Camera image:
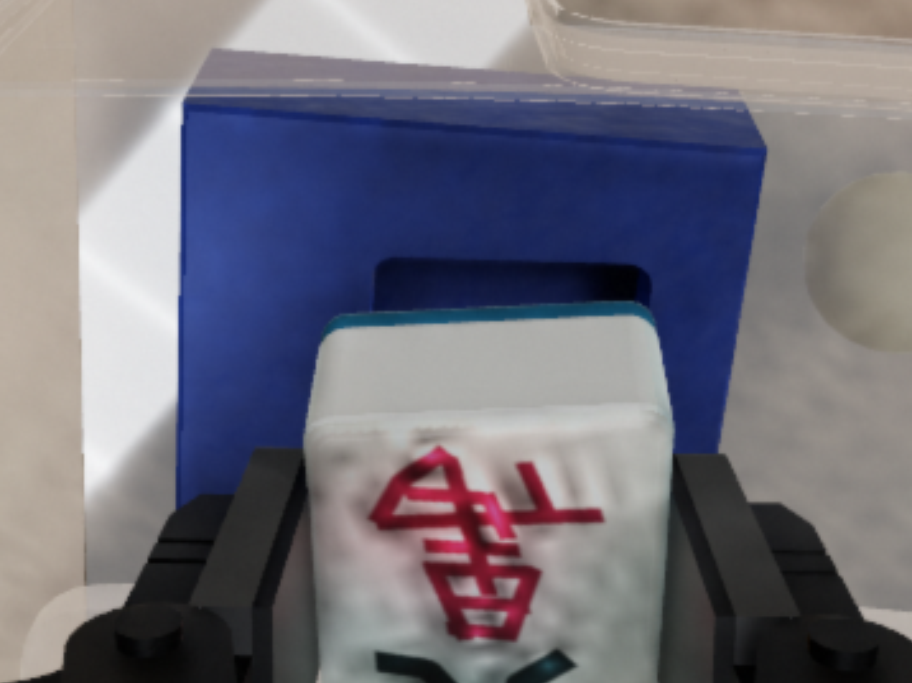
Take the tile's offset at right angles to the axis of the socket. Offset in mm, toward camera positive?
11 mm
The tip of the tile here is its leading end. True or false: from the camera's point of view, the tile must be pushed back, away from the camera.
True
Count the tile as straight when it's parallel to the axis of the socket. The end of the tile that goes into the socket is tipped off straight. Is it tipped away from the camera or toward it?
toward
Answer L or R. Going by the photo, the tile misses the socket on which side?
L
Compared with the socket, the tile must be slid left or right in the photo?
Right
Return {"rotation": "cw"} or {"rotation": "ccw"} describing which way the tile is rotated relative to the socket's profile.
{"rotation": "ccw"}
